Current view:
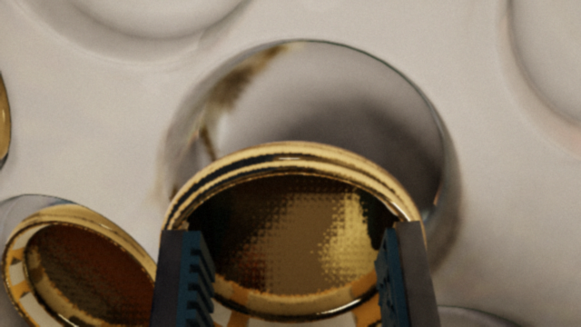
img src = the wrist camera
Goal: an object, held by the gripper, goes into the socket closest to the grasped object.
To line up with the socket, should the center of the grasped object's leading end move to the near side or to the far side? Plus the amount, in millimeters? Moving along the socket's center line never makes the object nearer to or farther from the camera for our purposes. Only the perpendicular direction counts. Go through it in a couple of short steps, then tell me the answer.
Leading end at (292, 241), socket at (305, 191)
Gap along the axis ≈ 12.3 mm
Pushed straight in, it lands at (301, 216)
Its miss has a component of 25.1 px to the far side
Scale that way ≈ 3.02 px/mm
Offset = 25.1 / 3.02 = 8.3 mm
Final answer: 8.3 mm to the near side
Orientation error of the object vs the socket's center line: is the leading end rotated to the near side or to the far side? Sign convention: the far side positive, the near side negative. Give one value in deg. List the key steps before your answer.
Leading end at (292, 241)
10 mm back along its center line: (292, 269)
If it were straight, that would be at (283, 264)
The difference has a component of 2.9 px to the far side
At about 3.18 px/mm, that's 2.9 / 3.18 = 0.9 mm
Its rear end leans asin(0.9 / 10) = 5° that way, so its leading end points to the near side
Final answer: -5
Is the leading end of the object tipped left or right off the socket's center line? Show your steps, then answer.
Leading end at (292, 241)
10 mm back along its center line: (292, 269)
If it were straight, that would be at (283, 264)
The difference has a component of 10.5 px right
At about 4.04 px/mm, that's 10.5 / 4.04 = 2.6 mm
Its rear end leans asin(2.6 / 10) = 15° that way, so its leading end points left
Final answer: Left
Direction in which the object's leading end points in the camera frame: [-0.01, -0.59, 0.81]
